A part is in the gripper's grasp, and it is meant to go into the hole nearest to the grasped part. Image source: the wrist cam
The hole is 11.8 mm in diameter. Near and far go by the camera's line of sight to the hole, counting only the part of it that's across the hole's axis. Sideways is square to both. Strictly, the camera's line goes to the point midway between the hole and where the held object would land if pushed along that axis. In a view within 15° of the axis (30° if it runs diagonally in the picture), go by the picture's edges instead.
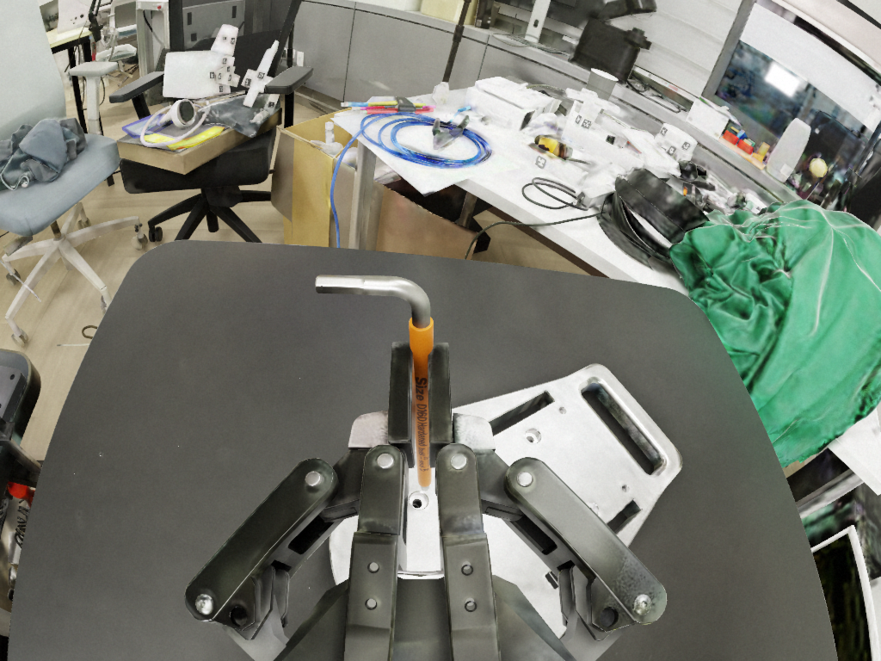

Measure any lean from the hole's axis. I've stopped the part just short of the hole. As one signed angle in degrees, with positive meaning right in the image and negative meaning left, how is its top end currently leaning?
-10°
